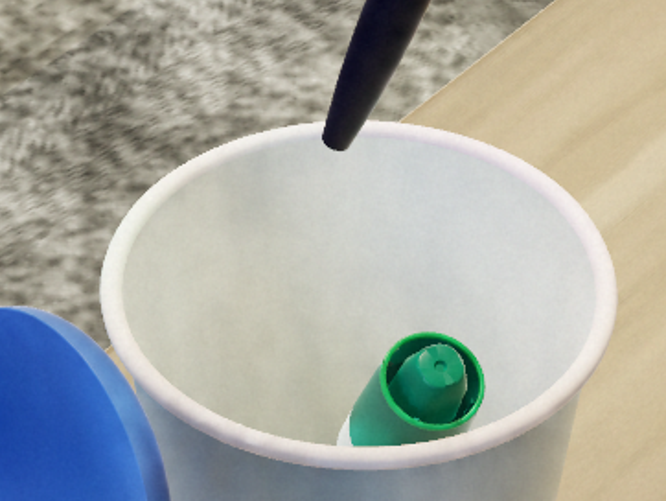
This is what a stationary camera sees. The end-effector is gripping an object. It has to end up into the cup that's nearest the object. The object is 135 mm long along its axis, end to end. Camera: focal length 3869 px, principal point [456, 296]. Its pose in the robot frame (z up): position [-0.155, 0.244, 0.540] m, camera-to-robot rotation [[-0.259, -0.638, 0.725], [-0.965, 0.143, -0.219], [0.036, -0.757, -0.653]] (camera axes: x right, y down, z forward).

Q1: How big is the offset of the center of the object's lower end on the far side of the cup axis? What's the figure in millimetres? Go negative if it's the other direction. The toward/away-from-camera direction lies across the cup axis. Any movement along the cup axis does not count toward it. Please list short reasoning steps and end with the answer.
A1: Leading end at [336, 139], cup at [361, 280]
Gap along the axis ≈ 27.7 mm
Pushed straight in, it lands at [333, 265]
Its miss has a component of 14.2 px to the far side
Scale that way ≈ 3.78 px/mm
Offset = 14.2 / 3.78 = 3.8 mm
Answer: 3.8
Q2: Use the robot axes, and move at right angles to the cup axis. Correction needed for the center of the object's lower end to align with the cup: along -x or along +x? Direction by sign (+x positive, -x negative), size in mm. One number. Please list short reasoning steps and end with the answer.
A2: Move right ≈ 4.8 mm, along [-0.25, -0.97, 0.00]
Move to the far side ≈ -3.8 mm, along [0.97, -0.25, 0.00]
x: 4.8 × -0.25 + -3.8 × 0.97 = -4.9 mm
Answer: -4.9
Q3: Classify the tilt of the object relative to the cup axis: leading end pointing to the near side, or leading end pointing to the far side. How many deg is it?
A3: 8 deg to the far side
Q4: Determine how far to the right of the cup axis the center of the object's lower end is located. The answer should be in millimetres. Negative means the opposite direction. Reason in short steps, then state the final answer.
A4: Leading end at [336, 139], cup at [361, 280]
Gap along the axis ≈ 27.7 mm
Pushed straight in, it lands at [333, 265]
Its miss has a component of 27.8 px left
Scale that way ≈ 5.82 px/mm
Offset = 27.8 / 5.82 = 4.8 mm
Answer: -4.8
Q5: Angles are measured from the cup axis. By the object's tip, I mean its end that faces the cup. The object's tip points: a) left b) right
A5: a
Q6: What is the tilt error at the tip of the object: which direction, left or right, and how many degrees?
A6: Left, 16°
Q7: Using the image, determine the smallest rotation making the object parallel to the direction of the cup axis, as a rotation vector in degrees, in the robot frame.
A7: [-14, 11, 0]
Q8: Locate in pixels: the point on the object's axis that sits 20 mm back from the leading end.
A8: [371, 59]
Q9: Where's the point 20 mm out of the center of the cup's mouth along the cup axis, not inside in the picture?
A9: [363, 190]
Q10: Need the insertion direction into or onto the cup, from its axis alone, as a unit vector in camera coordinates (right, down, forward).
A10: [-0.04, 0.76, 0.65]
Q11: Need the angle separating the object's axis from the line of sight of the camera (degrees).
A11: 46
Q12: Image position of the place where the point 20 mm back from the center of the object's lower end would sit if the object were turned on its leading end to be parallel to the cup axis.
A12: [338, 44]
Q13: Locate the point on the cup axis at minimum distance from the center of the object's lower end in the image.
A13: [364, 154]
